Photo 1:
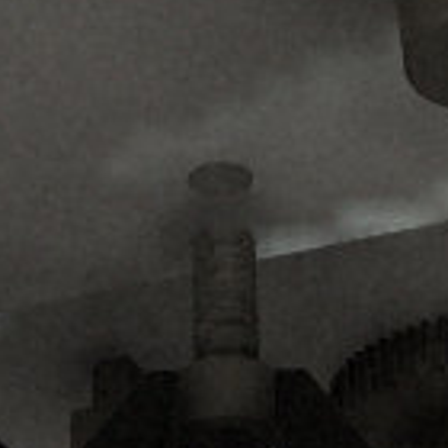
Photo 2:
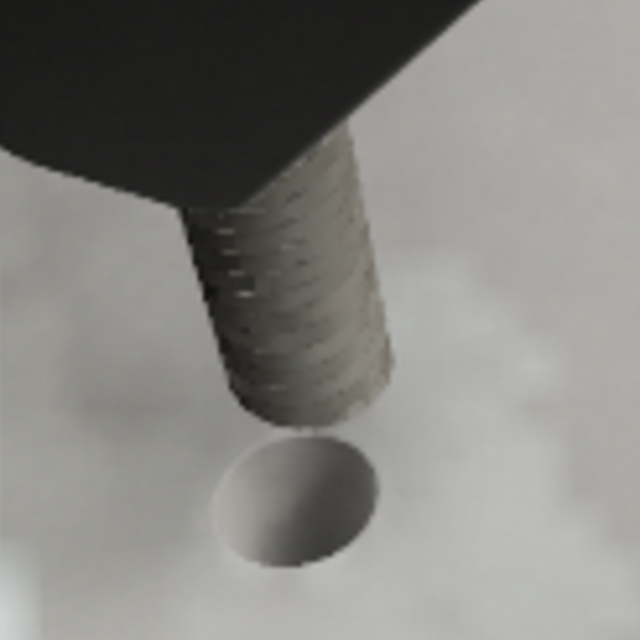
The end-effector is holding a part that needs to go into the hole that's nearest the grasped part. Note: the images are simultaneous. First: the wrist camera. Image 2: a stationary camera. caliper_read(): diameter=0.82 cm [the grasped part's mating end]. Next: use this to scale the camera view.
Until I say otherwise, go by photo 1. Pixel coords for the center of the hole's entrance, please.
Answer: (220, 181)
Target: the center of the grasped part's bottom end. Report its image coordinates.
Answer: (224, 240)
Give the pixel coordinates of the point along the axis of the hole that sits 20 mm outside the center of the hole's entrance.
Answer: (225, 309)
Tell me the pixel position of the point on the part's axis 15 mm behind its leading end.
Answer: (225, 341)
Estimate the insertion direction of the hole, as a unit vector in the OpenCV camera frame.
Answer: [-0.03, -0.78, 0.62]
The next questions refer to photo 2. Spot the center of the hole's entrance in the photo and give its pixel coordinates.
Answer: (294, 498)
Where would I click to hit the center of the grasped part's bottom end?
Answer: (310, 371)
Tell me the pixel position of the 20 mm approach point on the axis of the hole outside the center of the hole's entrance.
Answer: (214, 246)
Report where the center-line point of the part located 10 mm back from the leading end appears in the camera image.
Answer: (276, 227)
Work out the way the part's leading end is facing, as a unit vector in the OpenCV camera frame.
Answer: [0.26, 0.56, 0.79]
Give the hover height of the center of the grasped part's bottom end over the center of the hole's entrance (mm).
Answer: 11.4
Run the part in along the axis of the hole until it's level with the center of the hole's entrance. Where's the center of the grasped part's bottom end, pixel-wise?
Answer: (348, 506)
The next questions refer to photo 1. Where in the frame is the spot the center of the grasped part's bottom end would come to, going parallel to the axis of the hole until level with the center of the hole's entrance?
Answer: (221, 168)
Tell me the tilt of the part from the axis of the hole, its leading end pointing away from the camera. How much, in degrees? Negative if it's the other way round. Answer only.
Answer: 1
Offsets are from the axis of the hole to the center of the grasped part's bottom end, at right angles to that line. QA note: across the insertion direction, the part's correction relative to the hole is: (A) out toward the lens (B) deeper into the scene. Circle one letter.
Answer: B
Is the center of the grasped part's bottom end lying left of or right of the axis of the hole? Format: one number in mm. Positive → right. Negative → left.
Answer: 0.2
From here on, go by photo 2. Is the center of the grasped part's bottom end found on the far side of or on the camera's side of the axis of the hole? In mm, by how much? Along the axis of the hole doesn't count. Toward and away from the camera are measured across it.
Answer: 1.7 mm to the camera's side
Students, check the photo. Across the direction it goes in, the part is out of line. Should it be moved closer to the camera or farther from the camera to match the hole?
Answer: Farther
